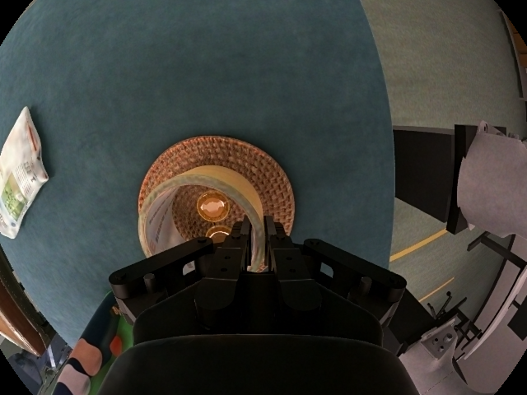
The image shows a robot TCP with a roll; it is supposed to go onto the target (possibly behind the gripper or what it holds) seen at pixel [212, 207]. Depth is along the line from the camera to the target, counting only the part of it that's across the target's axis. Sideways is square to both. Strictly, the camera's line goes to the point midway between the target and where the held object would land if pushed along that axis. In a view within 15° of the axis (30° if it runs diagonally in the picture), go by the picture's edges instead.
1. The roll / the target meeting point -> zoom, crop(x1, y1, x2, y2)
crop(140, 140, 280, 280)
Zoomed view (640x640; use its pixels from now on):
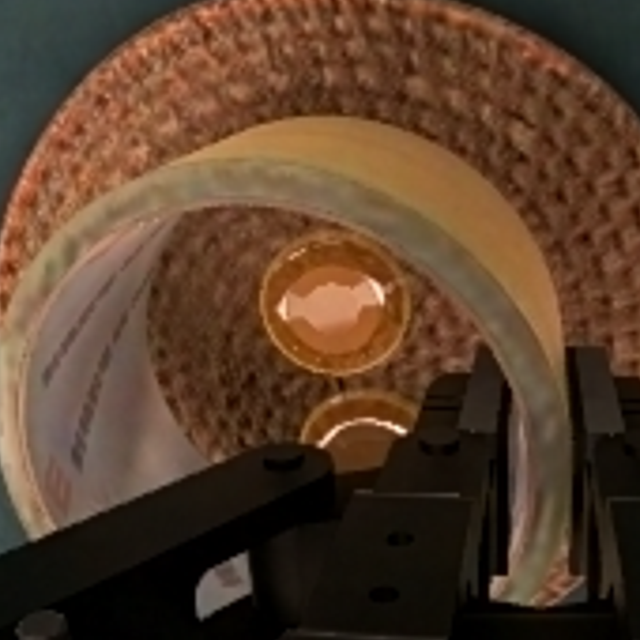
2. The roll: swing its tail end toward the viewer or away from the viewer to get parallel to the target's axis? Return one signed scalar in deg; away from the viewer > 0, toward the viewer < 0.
1
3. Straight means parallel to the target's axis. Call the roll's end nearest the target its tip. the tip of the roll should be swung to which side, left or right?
left
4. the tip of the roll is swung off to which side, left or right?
right
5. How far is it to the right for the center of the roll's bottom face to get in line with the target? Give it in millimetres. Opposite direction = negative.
-2.1
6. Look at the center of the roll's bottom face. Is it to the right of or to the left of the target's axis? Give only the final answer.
right
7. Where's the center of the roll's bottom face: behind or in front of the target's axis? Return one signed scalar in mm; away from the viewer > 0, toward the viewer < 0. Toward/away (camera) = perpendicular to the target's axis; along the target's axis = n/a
5.3
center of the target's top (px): [332, 310]
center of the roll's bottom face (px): [331, 347]
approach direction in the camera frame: [-0.10, -0.30, 0.95]
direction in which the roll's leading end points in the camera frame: [-0.03, -0.26, 0.97]
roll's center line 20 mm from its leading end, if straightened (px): [317, 391]
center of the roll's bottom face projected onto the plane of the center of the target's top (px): [334, 337]
